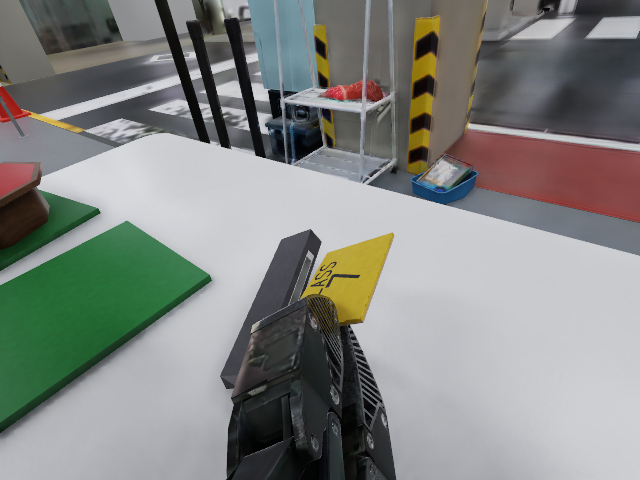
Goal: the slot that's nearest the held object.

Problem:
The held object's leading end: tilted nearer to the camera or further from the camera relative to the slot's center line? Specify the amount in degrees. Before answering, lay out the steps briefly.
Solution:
If it were straight, the held object would be seen about 51° from end-on
It's seen about 51° from end-on
Its rear end leans 51 - 51 = 0°
Answer: 0°

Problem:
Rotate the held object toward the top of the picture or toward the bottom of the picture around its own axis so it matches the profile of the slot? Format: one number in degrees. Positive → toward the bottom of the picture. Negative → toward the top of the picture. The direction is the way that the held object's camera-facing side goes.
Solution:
13

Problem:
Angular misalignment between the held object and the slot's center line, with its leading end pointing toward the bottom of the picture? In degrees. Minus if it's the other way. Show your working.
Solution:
Leading end at [308, 288]
50 mm back along its center line: [380, 270]
If it were straight, that would be at [380, 272]
The difference has a component of 1.3 px toward the top of the picture
At about 1.92 px/mm, that's 1.3 / 1.92 = 0.7 mm
Its rear end leans asin(0.7 / 50) = 1° that way, so its leading end points toward the bottom of the picture
Answer: 1

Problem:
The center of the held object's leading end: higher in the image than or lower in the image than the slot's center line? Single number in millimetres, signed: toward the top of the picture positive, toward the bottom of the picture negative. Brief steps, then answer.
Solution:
Leading end at [308, 288], slot at [293, 302]
Gap along the axis ≈ 17.1 mm
Pushed straight in, it lands at [287, 293]
Its miss has a component of 10.2 px toward the top of the picture
Scale that way ≈ 1.58 px/mm
Offset = 10.2 / 1.58 = 6.5 mm
Answer: 6.5

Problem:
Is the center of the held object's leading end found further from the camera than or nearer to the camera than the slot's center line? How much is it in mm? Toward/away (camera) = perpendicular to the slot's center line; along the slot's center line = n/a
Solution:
nearer, 3.8 mm
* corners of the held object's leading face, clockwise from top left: [327, 252], [329, 255], [283, 335], [280, 331]
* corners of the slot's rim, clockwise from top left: [306, 256], [311, 261], [277, 359], [270, 354]
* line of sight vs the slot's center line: 48°
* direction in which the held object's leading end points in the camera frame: [-0.78, 0.27, 0.57]
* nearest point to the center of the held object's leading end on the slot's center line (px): [314, 298]
